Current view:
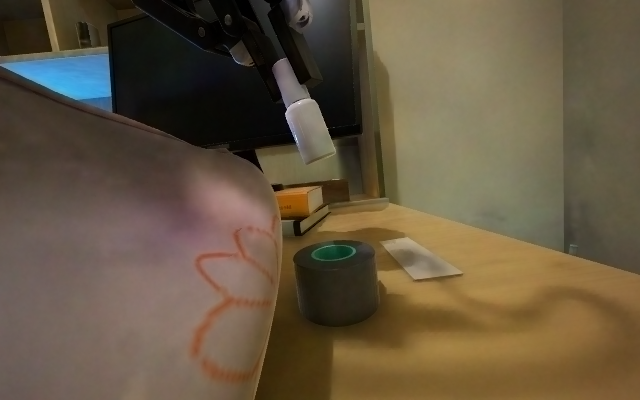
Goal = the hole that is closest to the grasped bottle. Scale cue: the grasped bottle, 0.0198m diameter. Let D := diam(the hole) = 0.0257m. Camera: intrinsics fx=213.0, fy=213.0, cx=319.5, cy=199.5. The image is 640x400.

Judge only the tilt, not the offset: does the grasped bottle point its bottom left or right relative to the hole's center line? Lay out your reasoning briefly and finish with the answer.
Bottom at (321, 159)
50 mm back along its center line: (288, 77)
If it were straight, that would be at (311, 71)
The difference has a component of 23.4 px left
At about 1.75 px/mm, that's 23.4 / 1.75 = 13.4 mm
Its upper end leans asin(13.4 / 50) = 16° that way, so its bottom points right
=> Right
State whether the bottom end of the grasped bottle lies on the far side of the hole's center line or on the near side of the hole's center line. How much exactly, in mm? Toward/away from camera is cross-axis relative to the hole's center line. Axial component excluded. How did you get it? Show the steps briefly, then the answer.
Bottom at (321, 159), hole at (333, 252)
Gap along the axis ≈ 60.1 mm
Pushed straight in, it lands at (332, 257)
Its miss has a component of 5.0 px to the near side
Scale that way ≈ 0.55 px/mm
Offset = 5.0 / 0.55 = 9.1 mm
=> 9.1 mm to the near side
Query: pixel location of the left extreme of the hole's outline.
(313, 254)
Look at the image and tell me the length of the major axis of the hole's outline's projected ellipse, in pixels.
39
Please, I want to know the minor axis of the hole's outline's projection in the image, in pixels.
14
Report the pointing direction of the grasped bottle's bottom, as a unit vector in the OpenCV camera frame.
[0.38, 0.92, 0.11]
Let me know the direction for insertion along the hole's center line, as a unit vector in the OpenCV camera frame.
[0.11, 0.99, 0.09]
